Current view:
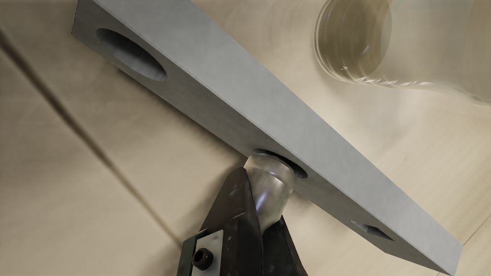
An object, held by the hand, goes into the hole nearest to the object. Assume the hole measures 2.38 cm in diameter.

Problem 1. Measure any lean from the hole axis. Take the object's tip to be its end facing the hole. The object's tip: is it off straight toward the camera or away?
Away, by 9°.

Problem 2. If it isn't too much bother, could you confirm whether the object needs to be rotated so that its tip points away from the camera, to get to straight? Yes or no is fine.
No

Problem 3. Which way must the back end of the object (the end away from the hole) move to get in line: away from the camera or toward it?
Away from the camera

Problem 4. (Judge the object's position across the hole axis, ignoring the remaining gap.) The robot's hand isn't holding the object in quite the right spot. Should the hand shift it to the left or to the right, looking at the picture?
It should shift it to the right.
